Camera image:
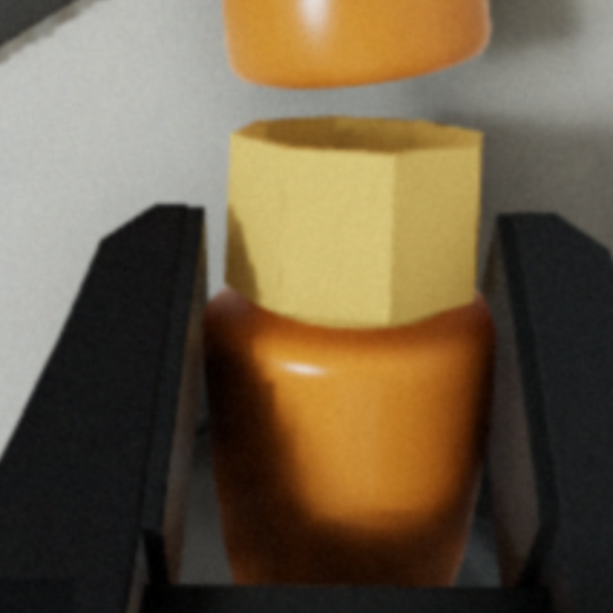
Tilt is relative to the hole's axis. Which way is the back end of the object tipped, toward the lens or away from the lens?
Toward the lens
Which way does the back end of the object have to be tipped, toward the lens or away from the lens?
Away from the lens
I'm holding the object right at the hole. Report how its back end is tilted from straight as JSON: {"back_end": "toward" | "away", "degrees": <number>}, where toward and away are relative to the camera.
{"back_end": "toward", "degrees": 5.5}
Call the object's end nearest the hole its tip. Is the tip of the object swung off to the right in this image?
Yes.
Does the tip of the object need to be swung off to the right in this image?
No.
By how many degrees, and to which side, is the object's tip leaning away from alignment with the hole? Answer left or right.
8.7 degrees, right
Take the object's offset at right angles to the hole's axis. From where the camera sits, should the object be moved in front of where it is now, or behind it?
behind
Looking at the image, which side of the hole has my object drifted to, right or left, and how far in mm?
Left, 1 mm
